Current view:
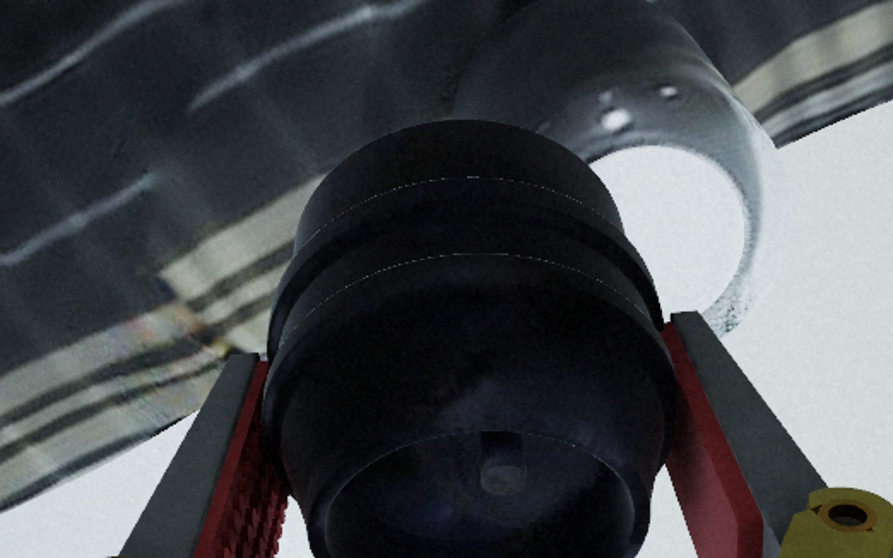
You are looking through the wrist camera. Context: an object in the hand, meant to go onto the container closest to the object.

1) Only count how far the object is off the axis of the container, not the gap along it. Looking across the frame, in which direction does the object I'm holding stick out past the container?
To the left.
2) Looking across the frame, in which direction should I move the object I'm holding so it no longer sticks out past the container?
To the right.
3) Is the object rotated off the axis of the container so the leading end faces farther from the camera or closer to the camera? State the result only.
Closer
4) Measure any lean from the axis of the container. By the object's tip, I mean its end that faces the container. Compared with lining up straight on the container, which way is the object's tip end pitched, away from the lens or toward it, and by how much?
Toward the lens, 13°
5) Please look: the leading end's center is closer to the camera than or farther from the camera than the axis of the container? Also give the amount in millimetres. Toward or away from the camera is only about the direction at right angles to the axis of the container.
Closer, 35.8 mm
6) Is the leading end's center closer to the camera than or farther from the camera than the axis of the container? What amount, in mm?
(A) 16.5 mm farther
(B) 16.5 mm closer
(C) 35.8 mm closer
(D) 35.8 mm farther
C
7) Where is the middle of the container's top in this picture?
(642, 245)
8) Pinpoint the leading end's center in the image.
(461, 264)
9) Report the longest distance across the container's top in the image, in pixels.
273 px
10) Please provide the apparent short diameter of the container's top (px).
239 px
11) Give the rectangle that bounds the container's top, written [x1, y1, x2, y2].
[509, 113, 775, 360]
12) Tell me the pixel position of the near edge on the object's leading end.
(412, 123)
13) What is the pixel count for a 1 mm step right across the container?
4.1
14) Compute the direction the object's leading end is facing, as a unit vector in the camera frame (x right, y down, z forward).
[-0.07, -0.73, 0.68]
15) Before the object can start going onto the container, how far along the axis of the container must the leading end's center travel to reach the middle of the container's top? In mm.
61.6 mm
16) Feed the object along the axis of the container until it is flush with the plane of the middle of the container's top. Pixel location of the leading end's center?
(456, 147)
